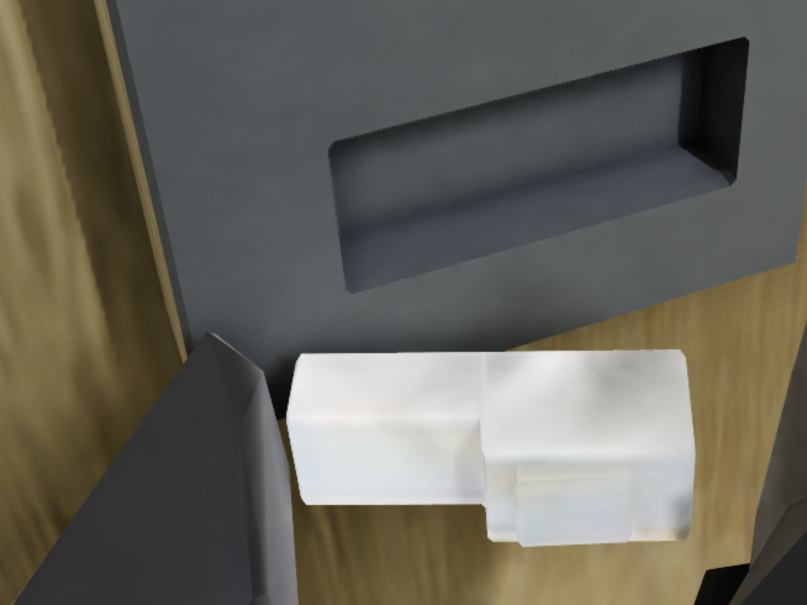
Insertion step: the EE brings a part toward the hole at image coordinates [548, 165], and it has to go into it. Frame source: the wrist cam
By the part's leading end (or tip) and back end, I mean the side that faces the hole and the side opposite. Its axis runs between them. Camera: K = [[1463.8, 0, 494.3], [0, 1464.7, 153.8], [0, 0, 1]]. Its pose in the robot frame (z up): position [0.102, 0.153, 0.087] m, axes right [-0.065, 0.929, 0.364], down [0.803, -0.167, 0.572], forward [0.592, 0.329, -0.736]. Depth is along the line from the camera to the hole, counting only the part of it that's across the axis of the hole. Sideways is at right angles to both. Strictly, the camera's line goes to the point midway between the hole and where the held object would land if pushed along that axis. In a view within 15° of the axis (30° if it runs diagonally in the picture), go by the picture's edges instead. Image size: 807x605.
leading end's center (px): [492, 393]
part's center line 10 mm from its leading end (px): [488, 512]
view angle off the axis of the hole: 44°
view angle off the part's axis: 47°
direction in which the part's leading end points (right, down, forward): [0.03, -0.62, 0.79]
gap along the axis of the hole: 7.8 mm
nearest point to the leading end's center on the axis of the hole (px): [595, 235]
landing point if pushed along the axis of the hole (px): [453, 319]
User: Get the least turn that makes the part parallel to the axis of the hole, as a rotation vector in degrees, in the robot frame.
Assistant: [-23, -2, 0]
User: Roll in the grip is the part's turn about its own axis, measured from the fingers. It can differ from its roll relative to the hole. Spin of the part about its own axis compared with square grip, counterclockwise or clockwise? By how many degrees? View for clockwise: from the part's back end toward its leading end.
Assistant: 1° counterclockwise
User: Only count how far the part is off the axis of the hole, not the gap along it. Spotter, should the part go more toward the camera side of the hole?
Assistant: Yes
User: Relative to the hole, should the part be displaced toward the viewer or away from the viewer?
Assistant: Toward the viewer
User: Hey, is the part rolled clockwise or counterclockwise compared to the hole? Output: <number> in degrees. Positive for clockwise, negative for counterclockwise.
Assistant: -1
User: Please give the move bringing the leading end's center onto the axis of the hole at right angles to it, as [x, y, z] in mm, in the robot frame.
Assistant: [-12.5, 6.2, 0.0]
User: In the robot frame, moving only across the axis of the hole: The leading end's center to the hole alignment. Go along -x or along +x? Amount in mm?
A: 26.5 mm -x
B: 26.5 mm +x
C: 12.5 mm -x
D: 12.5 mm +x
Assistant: C
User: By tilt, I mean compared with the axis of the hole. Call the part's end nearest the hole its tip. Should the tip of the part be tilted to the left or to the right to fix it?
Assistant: The tip should be tilted to the left.
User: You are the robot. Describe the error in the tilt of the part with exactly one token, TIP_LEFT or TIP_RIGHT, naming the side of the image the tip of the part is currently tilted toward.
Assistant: TIP_RIGHT
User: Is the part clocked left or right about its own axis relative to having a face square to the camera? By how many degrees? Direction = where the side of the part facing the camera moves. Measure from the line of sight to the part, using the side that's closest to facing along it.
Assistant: 4° left
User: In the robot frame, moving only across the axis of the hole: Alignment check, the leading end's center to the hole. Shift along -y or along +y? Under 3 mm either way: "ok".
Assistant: +y
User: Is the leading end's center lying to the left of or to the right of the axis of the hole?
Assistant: left
